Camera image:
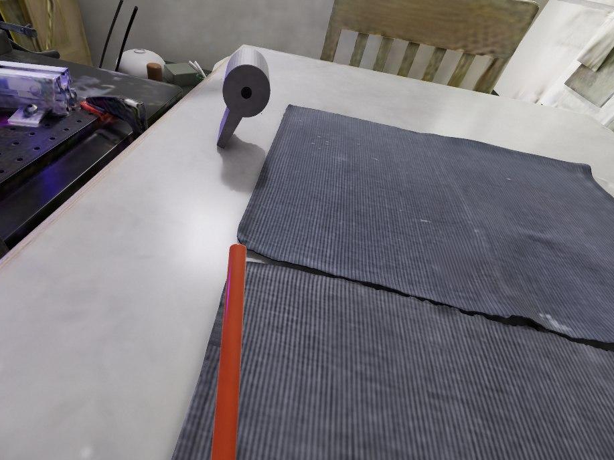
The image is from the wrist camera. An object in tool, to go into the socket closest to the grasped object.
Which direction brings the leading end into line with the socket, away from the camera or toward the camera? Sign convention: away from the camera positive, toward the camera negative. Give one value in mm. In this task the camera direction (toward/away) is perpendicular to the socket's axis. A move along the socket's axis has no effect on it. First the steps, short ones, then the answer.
Leading end at [238, 248], socket at [246, 92]
Gap along the axis ≈ 228.5 mm
Pushed straight in, it lands at [246, 85]
Its miss has a component of 7.0 px toward the camera
Scale that way ≈ 1.1 px/mm
Offset = 7.0 / 1.1 = 6.4 mm
Answer: 6.4
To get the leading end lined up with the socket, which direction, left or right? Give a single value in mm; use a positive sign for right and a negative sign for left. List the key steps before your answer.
Leading end at [238, 248], socket at [246, 92]
Gap along the axis ≈ 228.5 mm
Pushed straight in, it lands at [246, 85]
Its miss has a component of 0.0 px right
Scale that way ≈ 0.99 px/mm
Offset = 0.0 / 0.99 = 0.0 mm
Answer: 0.0
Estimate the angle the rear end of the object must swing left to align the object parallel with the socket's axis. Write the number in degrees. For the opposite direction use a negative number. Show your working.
Leading end at [238, 248]
50 mm back along its center line: [230, 350]
If it were straight, that would be at [232, 343]
The difference has a component of 1.7 px left
At about 2.56 px/mm, that's 1.7 / 2.56 = 0.7 mm
Its rear end leans asin(0.7 / 50) = 1° that way, so its leading end points right
Answer: -1
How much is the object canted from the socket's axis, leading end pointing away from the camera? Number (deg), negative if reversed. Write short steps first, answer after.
If it were straight, the object would be seen about 46° from end-on
It's seen about 56° from end-on
Its rear end leans 56 - 46 = 10° away from the camera, so its leading end points toward the camera
Answer: -10
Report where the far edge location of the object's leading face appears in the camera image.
[237, 253]
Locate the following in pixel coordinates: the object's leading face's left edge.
[229, 247]
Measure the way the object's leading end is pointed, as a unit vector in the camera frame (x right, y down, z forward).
[0.05, -0.86, 0.50]
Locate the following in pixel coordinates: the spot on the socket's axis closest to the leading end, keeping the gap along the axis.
[237, 257]
